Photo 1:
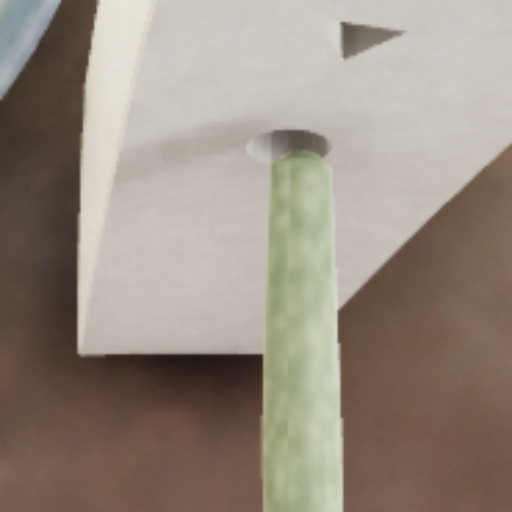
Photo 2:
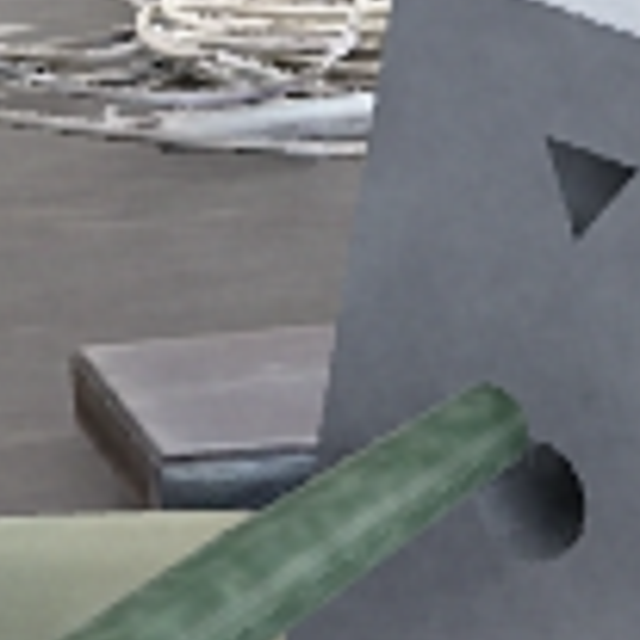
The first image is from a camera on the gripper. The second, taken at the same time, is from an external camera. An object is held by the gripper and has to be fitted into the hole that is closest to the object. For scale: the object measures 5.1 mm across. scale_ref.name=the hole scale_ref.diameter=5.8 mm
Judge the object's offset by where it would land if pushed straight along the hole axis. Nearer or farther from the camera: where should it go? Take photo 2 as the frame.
farther
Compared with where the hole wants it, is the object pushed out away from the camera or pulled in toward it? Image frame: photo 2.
Pulled in
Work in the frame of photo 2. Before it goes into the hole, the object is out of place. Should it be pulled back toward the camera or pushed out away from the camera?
Pushed out
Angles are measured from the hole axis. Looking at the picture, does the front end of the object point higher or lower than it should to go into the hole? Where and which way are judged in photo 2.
higher
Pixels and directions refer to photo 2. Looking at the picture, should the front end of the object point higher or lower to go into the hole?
lower
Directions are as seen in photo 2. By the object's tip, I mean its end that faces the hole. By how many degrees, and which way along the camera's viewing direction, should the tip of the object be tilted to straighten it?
4° away from the camera
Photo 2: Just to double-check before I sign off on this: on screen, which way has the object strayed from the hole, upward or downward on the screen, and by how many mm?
Upward, 4.0 mm
